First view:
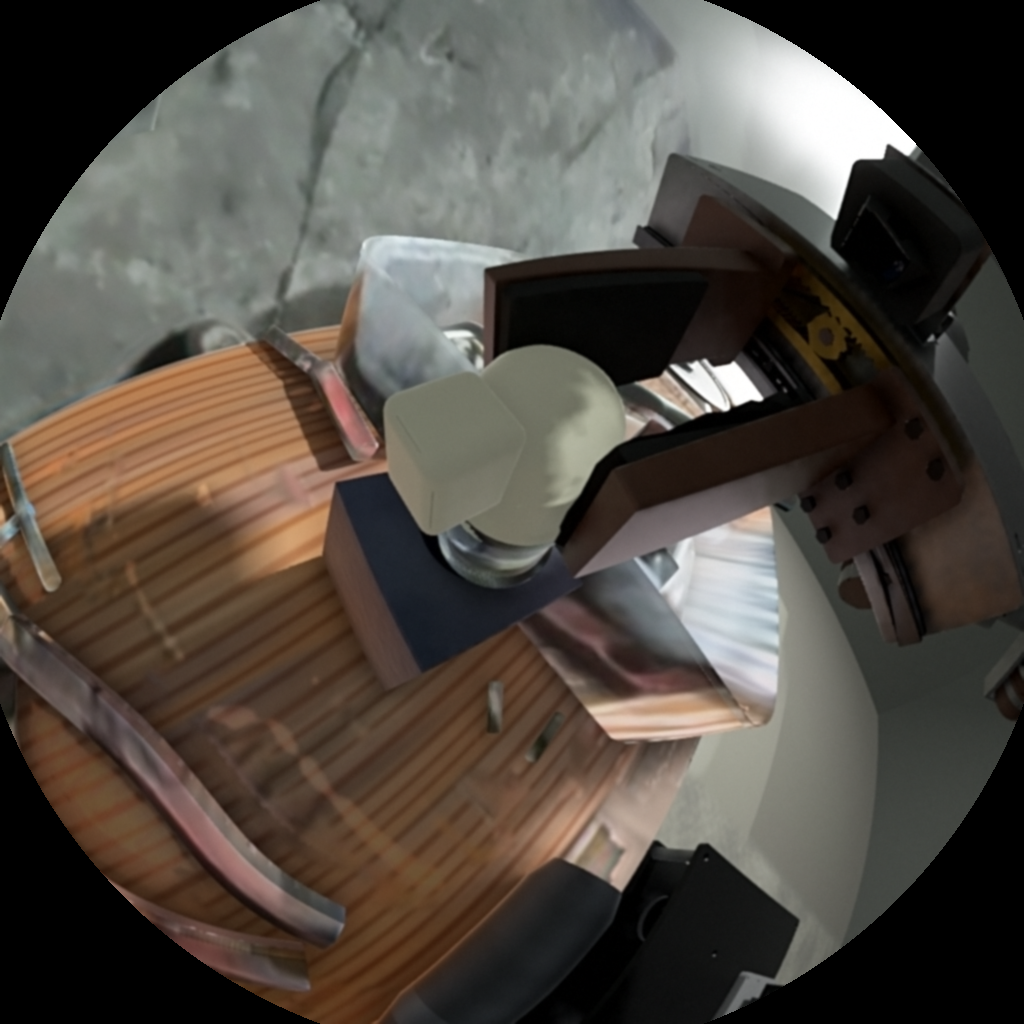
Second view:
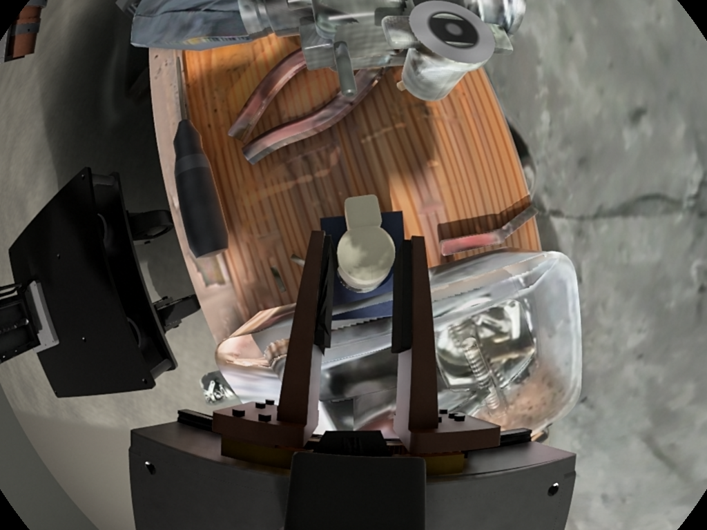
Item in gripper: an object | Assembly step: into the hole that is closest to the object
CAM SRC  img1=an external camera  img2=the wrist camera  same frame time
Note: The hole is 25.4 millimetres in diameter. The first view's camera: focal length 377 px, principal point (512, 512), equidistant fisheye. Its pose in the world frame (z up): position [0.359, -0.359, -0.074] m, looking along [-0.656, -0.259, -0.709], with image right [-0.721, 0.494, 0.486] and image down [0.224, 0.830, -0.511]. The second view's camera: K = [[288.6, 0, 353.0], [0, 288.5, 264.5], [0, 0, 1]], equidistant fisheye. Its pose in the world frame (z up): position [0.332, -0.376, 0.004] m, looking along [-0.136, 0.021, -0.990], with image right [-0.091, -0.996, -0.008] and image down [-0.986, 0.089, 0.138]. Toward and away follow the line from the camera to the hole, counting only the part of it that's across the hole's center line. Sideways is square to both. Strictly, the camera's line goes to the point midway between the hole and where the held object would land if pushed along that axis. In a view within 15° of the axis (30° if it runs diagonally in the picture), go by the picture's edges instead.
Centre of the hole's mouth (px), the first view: (474, 528)
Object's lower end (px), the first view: (496, 532)
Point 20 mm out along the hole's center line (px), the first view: (520, 475)
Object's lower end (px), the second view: (361, 267)
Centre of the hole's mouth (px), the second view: (369, 264)
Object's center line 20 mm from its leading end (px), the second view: (363, 260)
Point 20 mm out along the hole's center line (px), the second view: (371, 270)
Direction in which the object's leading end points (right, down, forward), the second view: [-0.02, 0.17, 0.99]
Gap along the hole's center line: 4.9 mm
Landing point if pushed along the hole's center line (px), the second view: (361, 266)
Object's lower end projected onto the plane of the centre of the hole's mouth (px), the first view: (485, 543)

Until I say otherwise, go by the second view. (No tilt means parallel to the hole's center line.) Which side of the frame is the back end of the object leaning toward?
Right

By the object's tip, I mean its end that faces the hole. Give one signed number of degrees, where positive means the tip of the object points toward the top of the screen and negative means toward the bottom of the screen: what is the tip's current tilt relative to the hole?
-17

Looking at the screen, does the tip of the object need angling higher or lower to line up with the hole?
Higher

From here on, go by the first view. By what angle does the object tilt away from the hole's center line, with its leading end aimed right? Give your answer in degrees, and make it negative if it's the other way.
10

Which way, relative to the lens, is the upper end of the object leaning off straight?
Toward the lens

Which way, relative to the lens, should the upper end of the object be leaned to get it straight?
Away from the lens
